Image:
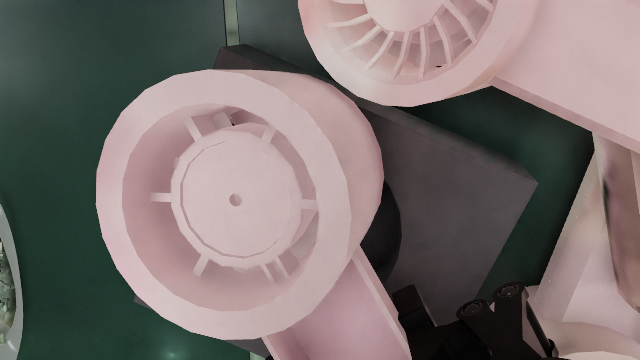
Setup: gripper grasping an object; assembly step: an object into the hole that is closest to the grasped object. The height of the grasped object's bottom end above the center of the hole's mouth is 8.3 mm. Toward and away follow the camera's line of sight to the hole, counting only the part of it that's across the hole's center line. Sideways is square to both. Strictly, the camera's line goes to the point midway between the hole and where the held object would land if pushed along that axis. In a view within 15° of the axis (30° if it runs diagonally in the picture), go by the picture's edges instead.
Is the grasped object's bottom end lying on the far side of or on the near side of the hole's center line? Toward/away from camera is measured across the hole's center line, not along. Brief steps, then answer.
Leading end at (284, 173), hole at (303, 232)
Gap along the axis ≈ 8.3 mm
Pushed straight in, it lands at (289, 166)
Its miss has a component of 51.8 px to the near side
Scale that way ≈ 2.94 px/mm
Offset = 51.8 / 2.94 = 17.6 mm
So: near side
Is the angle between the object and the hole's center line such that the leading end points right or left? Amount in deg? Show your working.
Leading end at (284, 173)
30 mm back along its center line: (246, 193)
If it were straight, that would be at (263, 203)
The difference has a component of 19.6 px left
At about 4.01 px/mm, that's 19.6 / 4.01 = 4.9 mm
Its rear end leans asin(4.9 / 30) = 9° that way, so its leading end points right
So: right, 9°
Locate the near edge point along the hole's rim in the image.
(348, 147)
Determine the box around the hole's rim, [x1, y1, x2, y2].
[208, 135, 402, 319]
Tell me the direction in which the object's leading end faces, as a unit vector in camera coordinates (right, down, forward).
[0.26, -0.18, 0.95]
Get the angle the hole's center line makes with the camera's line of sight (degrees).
22°
